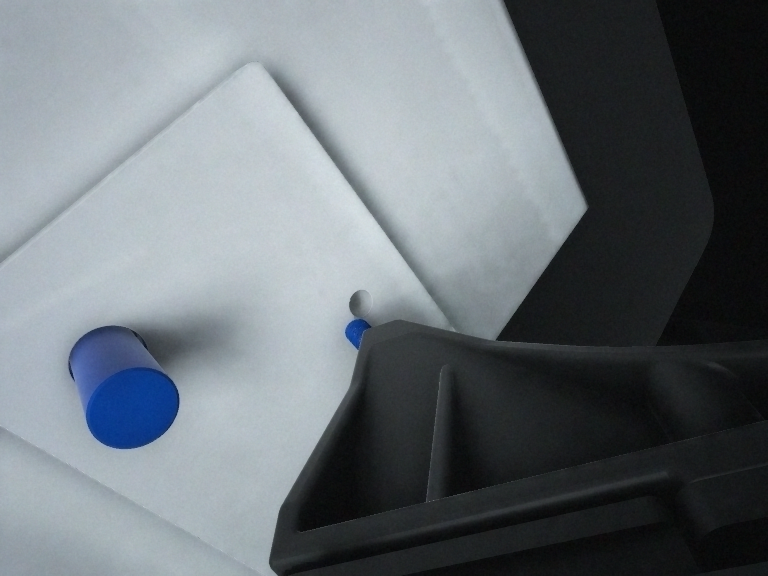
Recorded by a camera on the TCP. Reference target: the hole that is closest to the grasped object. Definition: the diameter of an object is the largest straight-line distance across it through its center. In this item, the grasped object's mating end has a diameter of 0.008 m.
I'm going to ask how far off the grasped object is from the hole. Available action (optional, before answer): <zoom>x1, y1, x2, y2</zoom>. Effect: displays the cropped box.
<zoom>270, 270, 400, 400</zoom>
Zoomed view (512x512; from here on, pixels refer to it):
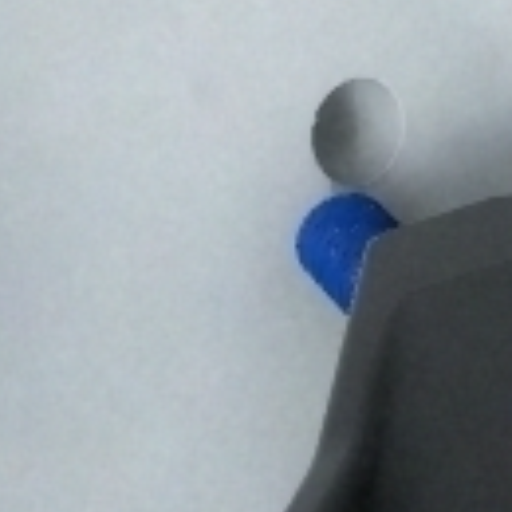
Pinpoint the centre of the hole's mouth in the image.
(358, 131)
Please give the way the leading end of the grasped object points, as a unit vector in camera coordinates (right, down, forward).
[-0.46, -0.36, 0.81]
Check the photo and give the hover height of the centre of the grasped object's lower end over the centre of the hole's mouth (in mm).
4.5
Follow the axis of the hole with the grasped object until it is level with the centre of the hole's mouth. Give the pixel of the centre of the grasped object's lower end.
(311, 223)
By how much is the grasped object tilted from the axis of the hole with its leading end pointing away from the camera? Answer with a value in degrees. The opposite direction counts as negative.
2.6
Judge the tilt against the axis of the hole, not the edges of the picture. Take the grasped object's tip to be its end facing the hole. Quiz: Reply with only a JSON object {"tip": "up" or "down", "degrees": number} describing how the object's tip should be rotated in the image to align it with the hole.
{"tip": "down", "degrees": 14.2}
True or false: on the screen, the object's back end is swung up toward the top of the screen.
False
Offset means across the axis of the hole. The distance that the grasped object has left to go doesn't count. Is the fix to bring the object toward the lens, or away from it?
Away from the lens, 1.6 mm.
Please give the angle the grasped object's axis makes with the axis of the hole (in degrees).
14.5
